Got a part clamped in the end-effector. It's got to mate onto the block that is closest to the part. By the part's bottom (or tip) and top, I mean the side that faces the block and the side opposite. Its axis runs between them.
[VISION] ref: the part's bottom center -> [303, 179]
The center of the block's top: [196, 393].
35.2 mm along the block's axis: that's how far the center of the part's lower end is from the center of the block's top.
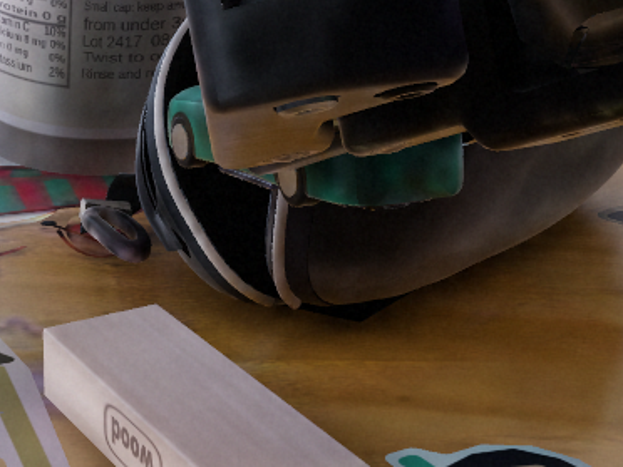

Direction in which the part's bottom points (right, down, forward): [0.04, 0.98, 0.18]
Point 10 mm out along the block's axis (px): [196, 340]
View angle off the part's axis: 79 degrees
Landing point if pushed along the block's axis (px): [297, 364]
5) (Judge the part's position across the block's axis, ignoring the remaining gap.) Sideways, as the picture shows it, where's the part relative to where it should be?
Too far right
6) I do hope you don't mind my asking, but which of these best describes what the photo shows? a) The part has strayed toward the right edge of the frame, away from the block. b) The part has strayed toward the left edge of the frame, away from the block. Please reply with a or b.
a
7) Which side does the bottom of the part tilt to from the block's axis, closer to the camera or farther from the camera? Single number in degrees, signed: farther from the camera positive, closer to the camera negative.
-7
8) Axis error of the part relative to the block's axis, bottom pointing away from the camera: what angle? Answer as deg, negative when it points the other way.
-7
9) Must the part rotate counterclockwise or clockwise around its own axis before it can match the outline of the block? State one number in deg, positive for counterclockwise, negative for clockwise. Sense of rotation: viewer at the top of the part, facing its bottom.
+5
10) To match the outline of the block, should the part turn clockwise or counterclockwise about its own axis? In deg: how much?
5 degrees counterclockwise
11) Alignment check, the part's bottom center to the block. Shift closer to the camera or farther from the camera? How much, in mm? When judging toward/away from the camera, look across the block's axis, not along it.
12.2 mm closer
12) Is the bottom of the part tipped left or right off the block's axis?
Right
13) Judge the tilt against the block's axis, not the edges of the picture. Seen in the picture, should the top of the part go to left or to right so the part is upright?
right
